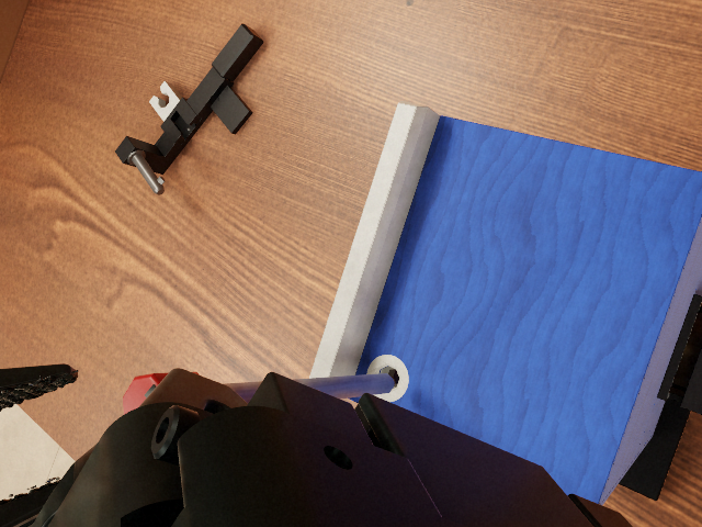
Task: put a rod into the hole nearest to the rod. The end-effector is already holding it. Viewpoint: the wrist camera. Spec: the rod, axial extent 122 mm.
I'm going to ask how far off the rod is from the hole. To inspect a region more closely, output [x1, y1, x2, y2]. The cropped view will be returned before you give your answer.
[340, 310, 460, 430]
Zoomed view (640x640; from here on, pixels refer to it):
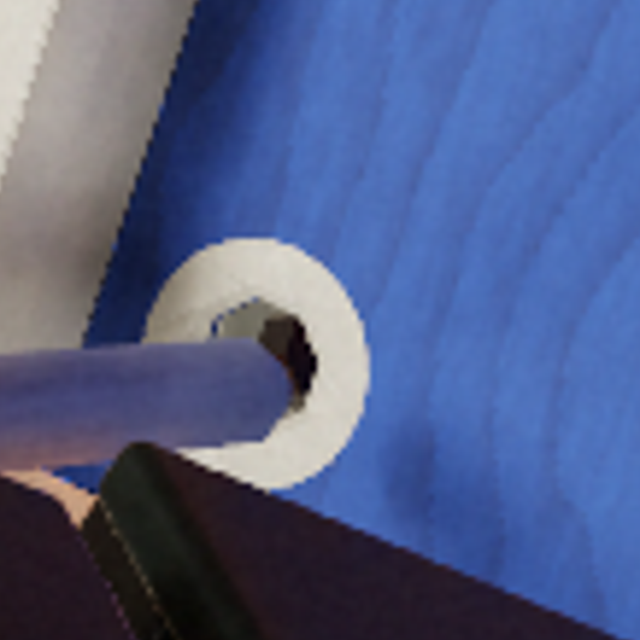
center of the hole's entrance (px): (252, 364)
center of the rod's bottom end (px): (270, 389)
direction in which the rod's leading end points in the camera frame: [0.47, 0.12, 0.87]
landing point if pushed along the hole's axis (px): (329, 380)
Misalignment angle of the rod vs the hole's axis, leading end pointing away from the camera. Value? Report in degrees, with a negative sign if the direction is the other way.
1
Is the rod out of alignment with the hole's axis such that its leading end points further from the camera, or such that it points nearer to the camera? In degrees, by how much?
further, 1°
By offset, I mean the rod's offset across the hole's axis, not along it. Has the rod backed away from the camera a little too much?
No
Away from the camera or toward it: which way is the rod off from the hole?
toward
